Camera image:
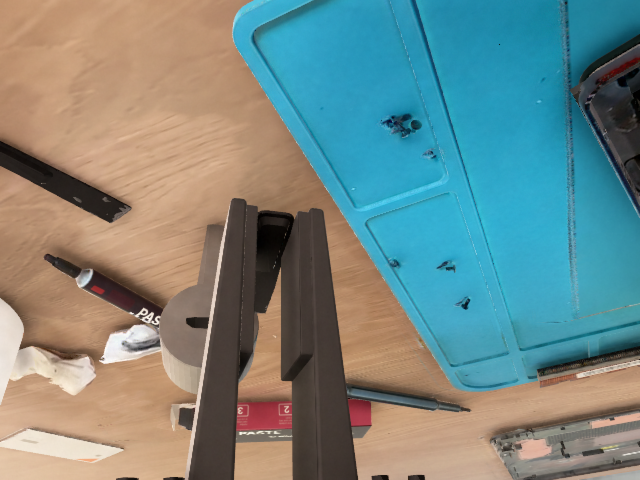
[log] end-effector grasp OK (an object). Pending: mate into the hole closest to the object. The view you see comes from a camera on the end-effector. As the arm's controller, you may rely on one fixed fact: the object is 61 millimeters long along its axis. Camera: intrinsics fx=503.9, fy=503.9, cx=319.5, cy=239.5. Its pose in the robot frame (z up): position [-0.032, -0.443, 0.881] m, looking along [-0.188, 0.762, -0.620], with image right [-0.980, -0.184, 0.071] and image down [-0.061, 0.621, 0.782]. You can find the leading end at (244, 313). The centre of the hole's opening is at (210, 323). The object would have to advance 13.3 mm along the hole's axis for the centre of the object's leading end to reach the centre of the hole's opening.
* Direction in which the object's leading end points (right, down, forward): [-0.27, 0.55, 0.79]

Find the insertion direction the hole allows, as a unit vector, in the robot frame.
[0.00, 1.00, 0.00]
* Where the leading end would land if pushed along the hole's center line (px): (241, 331)

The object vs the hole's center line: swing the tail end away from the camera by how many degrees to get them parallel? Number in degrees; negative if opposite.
+4

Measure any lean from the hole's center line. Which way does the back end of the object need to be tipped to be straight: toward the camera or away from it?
The back end needs to be tipped away from the camera.
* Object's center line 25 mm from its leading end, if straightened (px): (249, 274)

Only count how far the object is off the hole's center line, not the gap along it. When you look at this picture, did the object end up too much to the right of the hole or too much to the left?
right

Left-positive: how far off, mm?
-12 mm
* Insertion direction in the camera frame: [-0.18, 0.62, 0.76]

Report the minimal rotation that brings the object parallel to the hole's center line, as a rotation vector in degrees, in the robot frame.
[4, 0, 5]

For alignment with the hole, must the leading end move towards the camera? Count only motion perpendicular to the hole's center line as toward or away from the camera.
No

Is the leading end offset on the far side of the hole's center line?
No

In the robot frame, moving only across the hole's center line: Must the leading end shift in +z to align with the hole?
No

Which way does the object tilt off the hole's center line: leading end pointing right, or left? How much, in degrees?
5° left

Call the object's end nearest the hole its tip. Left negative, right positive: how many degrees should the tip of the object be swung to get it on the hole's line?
5°
